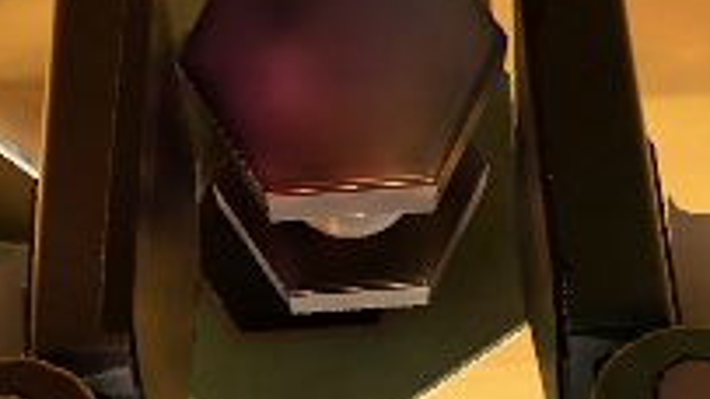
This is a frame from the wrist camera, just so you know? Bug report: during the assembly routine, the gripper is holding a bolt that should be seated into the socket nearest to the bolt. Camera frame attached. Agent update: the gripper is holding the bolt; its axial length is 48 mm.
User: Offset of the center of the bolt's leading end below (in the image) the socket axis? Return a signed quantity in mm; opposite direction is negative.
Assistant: -0.8
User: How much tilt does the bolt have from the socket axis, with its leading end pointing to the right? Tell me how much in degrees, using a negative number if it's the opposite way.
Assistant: 0
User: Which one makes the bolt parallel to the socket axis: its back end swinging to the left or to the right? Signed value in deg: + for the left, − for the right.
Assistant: 0
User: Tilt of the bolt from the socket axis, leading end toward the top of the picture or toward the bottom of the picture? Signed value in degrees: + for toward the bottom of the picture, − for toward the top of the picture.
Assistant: 6
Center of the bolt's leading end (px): (352, 198)
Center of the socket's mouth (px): (301, 211)
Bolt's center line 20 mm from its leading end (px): (348, 143)
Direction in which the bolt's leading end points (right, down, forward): [0.04, 0.25, 0.97]
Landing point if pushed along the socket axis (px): (352, 202)
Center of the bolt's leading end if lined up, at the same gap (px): (300, 207)
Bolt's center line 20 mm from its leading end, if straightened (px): (350, 167)
